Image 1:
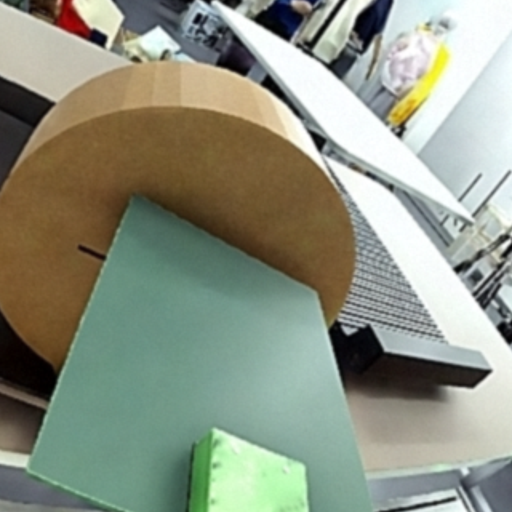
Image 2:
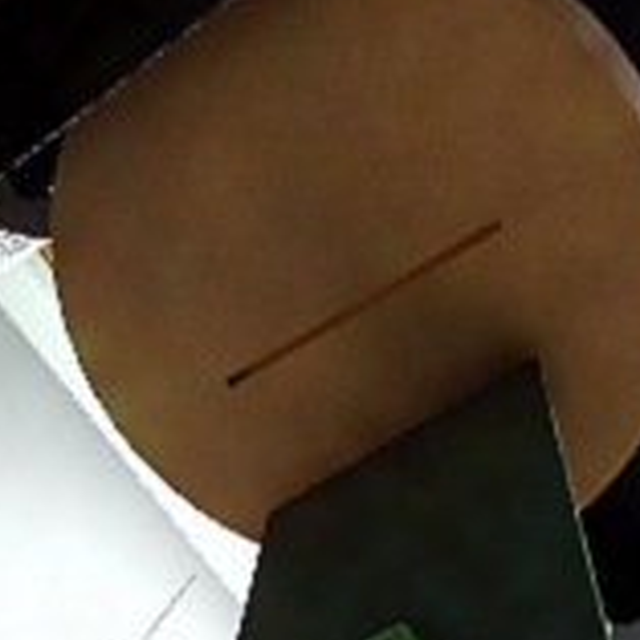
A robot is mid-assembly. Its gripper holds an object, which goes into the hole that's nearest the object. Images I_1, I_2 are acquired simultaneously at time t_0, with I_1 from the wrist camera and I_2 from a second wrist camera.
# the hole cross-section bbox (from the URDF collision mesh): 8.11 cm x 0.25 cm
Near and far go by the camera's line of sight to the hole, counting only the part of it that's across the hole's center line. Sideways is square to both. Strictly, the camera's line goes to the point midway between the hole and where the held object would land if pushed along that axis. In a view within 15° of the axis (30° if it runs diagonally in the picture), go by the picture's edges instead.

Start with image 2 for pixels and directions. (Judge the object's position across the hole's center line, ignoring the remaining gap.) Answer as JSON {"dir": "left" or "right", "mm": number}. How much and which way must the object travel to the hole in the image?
{"dir": "left", "mm": 24.0}
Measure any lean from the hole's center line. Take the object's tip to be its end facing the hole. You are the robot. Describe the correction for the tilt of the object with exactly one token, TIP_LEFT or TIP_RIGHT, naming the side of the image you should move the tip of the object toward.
TIP_RIGHT
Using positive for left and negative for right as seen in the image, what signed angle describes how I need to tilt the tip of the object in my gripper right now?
-8°
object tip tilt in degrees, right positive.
-8
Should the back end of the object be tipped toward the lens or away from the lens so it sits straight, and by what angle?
Away from the lens, 5°
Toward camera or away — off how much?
22.4 mm away from the camera.
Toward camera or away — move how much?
22.4 mm toward the camera.
